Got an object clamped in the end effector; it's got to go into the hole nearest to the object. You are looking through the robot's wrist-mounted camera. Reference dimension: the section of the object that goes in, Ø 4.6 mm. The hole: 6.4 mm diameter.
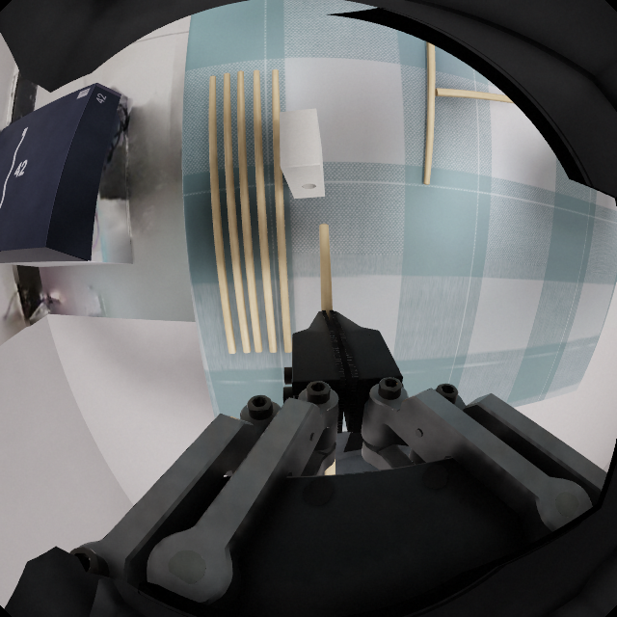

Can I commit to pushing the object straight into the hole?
No. Shift the object 6 mm to the left. Then guide it straight in.
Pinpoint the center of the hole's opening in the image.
(309, 186)
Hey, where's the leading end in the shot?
(323, 224)
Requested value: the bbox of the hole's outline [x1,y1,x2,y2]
[302, 183, 316, 189]
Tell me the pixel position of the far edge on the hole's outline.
(309, 189)
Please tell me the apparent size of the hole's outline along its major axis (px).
14
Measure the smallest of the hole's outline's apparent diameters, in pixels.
5
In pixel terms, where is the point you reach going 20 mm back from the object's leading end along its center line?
(325, 268)
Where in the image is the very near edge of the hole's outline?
(308, 183)
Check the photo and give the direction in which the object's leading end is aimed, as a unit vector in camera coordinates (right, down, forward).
[-0.03, -1.00, -0.04]
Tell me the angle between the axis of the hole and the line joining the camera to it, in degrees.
67
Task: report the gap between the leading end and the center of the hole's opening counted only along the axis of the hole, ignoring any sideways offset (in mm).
19
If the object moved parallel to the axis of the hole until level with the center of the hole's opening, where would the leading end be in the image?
(321, 185)
